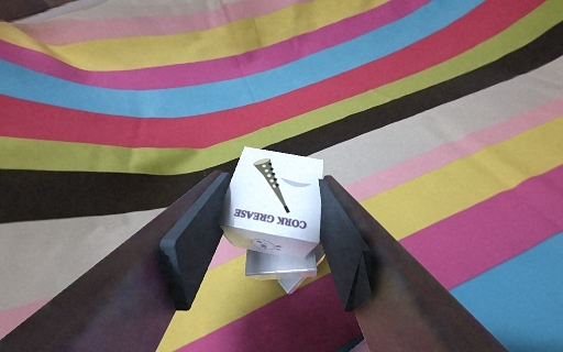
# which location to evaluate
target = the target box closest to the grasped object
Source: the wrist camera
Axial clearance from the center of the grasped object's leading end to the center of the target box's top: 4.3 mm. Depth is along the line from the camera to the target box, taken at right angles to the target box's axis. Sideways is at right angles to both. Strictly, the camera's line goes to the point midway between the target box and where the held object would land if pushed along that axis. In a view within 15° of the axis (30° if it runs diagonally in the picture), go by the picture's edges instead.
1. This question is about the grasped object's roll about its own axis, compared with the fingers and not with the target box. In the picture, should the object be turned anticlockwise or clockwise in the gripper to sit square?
anticlockwise
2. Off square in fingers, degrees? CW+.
+9°
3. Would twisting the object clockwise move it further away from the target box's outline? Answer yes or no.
Yes
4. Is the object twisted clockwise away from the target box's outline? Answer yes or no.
Yes
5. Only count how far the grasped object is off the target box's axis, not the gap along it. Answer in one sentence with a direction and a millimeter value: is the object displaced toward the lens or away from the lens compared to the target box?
It is displaced 6.7 mm away from the lens.
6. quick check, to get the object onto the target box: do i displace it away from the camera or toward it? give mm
toward the camera, 6.7 mm
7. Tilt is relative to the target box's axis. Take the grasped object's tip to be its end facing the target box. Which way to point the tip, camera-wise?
Toward the camera.
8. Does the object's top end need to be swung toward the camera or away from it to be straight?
The top end needs to be swung away from the camera.
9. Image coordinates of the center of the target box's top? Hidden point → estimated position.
x=278, y=231
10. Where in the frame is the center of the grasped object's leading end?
x=273, y=219
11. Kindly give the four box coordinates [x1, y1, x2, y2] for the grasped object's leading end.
[232, 186, 308, 260]
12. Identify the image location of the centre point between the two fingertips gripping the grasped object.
x=273, y=195
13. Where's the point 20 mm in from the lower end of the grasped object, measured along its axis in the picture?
x=274, y=205
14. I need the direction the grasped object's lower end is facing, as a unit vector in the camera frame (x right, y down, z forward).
[-0.06, 0.57, 0.82]
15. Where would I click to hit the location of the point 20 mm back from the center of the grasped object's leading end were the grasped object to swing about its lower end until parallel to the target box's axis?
x=267, y=205
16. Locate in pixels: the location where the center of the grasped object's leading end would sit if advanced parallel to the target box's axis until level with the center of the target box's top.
x=275, y=221
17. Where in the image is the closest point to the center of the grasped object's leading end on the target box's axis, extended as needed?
x=277, y=229
